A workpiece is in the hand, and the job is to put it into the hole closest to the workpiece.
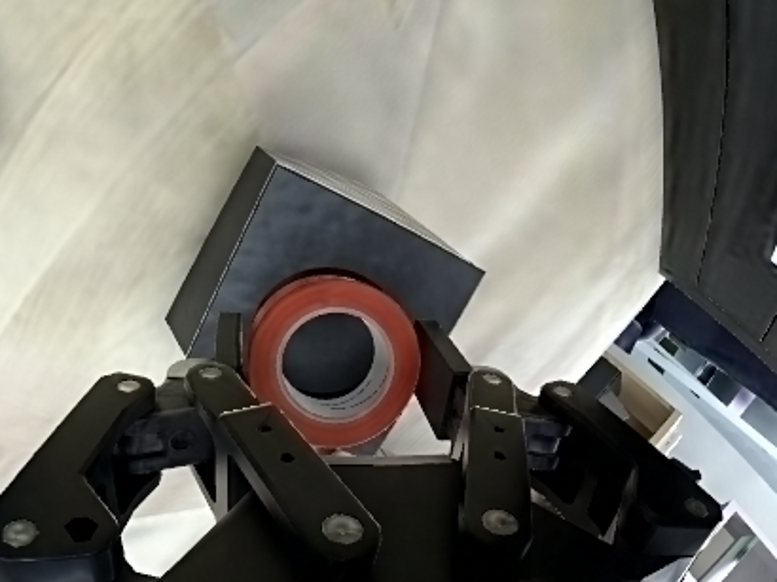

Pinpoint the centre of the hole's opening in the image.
(326, 339)

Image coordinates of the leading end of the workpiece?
(326, 352)

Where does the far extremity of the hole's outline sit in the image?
(340, 405)

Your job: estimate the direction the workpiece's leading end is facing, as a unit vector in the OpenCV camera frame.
[-0.05, -0.17, 0.98]

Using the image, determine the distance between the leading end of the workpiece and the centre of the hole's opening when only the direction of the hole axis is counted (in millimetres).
13.9 mm

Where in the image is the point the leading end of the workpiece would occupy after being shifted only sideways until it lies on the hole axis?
(329, 354)

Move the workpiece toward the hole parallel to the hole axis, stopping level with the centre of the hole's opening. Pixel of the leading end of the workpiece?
(323, 337)

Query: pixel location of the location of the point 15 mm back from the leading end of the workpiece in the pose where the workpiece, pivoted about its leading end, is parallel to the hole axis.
(330, 370)

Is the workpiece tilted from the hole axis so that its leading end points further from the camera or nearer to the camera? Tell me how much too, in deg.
Further, 9.4°

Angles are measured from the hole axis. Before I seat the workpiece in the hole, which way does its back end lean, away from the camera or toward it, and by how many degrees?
Toward the camera, by 9.4 degrees.

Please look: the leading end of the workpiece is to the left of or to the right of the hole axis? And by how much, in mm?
Left, 0.8 mm

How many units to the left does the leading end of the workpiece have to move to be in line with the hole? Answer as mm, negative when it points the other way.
-0.8

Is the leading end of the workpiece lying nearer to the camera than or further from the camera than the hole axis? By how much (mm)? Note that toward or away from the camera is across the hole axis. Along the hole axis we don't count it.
Nearer, 1.1 mm
